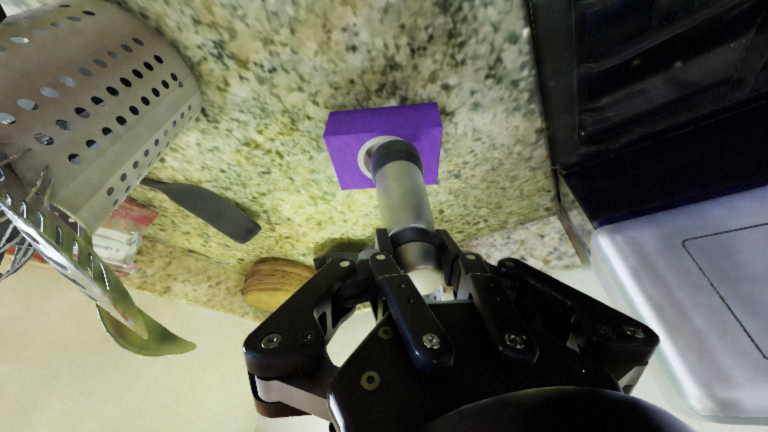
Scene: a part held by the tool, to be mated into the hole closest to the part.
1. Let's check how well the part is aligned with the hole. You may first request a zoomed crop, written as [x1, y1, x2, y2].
[210, 20, 540, 350]
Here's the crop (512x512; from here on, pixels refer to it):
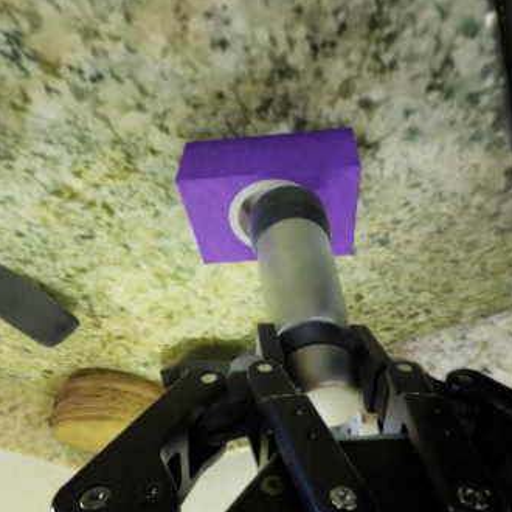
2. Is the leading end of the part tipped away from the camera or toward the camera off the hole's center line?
away
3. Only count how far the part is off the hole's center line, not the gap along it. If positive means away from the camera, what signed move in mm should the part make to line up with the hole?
+22.4 mm
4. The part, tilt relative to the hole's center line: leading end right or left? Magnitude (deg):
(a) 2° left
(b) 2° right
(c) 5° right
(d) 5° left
d
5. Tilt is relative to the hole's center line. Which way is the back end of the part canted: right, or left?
It's canted right.
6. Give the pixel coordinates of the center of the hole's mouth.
(274, 219)
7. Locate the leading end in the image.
(287, 221)
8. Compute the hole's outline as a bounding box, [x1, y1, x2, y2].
[237, 187, 312, 246]
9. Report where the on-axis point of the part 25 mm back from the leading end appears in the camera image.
(291, 242)
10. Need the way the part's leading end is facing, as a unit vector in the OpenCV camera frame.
[-0.06, -0.66, 0.75]
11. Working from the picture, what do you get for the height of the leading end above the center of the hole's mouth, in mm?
29.5
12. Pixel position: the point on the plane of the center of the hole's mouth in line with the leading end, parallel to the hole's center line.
(287, 194)
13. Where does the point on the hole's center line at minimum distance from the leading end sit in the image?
(274, 246)
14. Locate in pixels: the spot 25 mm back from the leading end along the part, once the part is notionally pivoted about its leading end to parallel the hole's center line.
(288, 248)
